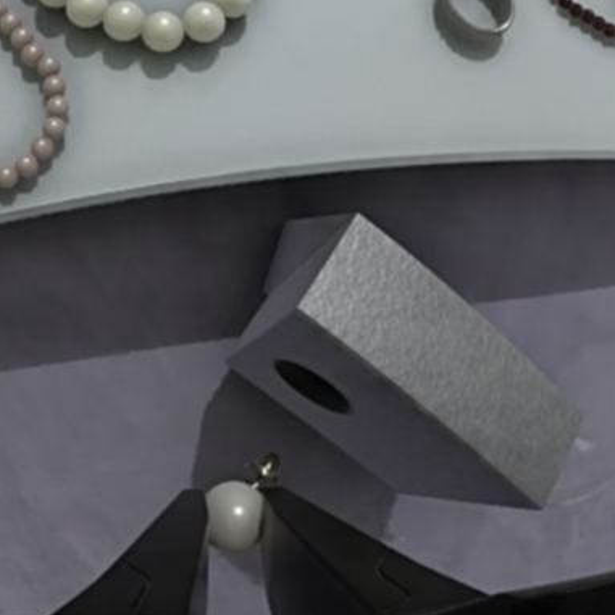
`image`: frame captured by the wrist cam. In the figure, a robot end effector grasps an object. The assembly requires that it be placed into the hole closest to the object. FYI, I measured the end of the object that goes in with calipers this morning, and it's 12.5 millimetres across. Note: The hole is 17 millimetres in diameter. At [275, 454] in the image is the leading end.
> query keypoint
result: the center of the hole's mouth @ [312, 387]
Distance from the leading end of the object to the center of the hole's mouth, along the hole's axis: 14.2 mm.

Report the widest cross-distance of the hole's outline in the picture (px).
89 px

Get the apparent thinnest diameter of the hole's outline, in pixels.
25 px

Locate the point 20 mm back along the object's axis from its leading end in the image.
[214, 544]

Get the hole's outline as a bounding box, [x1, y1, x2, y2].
[274, 360, 350, 413]

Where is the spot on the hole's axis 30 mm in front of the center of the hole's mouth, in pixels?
[222, 521]

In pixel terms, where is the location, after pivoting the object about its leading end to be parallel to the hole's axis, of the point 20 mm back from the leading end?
[213, 544]

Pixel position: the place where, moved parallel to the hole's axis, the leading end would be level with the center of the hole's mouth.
[315, 392]

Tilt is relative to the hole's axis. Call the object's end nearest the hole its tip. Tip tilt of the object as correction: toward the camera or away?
As correction, the tip should be tilted 5.8° toward the camera.

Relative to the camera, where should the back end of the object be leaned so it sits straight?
Away from the camera

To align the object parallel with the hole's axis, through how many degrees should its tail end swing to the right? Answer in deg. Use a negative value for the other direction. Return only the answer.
-0.5
